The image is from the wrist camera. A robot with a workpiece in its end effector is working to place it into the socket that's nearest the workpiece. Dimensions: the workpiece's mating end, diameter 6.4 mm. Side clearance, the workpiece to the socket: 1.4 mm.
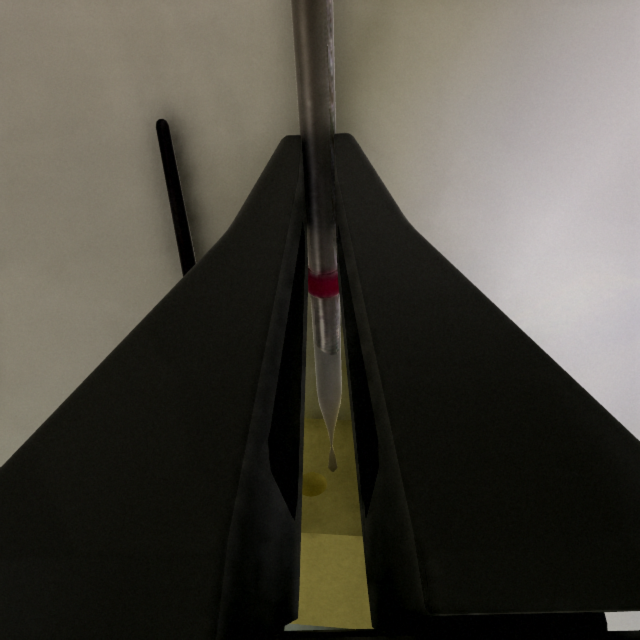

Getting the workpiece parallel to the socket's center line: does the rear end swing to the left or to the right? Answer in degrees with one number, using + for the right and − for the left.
1
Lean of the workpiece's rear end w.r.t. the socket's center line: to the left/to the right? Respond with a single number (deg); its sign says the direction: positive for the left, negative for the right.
1
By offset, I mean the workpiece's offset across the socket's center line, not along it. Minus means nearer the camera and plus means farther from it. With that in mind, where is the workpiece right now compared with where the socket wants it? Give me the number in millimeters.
+3 mm
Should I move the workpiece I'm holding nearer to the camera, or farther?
I should move it nearer.
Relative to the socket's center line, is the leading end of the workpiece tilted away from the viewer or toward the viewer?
Away
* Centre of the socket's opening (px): [311, 484]
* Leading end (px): [332, 471]
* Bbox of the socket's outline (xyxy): [296, 472, 327, 496]
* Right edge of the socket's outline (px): [327, 483]
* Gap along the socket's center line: 2 mm
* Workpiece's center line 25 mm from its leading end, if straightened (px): [330, 407]
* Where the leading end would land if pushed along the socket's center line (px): [333, 476]
